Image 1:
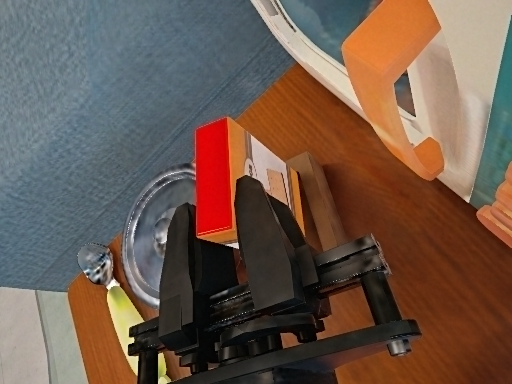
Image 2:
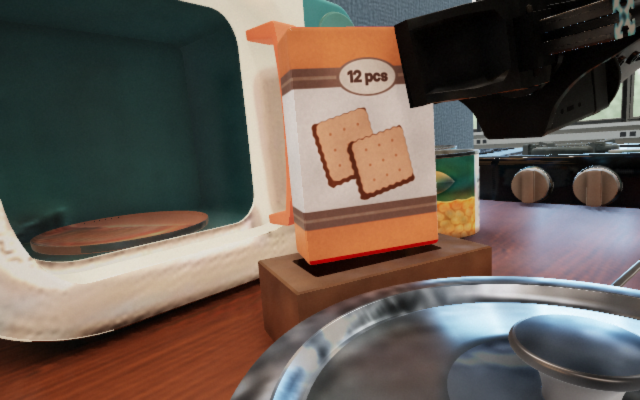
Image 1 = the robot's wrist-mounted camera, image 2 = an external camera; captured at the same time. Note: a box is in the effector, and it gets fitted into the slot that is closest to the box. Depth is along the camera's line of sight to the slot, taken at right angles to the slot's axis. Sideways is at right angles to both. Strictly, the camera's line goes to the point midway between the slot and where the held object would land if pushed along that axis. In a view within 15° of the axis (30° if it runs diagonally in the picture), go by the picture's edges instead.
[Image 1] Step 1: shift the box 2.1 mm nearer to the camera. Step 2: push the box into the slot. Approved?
No. Twist the box 9° anticlockwise, as seen from its back end. Then make that move, and slide it straight in.
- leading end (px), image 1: (288, 214)
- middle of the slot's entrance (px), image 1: (293, 216)
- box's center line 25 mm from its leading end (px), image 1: (268, 204)
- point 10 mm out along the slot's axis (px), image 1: (286, 213)
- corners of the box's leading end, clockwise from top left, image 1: (271, 180), (298, 172), (308, 254), (278, 259)
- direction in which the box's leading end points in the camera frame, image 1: [0.49, 0.27, 0.83]
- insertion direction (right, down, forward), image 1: [0.48, 0.26, 0.84]
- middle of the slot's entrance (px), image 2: (368, 254)
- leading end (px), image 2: (367, 248)
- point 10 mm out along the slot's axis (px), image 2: (366, 227)
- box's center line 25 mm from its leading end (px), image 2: (362, 178)
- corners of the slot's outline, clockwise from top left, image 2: (291, 260), (406, 237), (443, 248), (316, 277)
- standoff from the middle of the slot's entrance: 2.8 mm
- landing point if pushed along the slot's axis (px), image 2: (367, 256)
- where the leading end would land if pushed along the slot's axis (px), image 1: (290, 215)
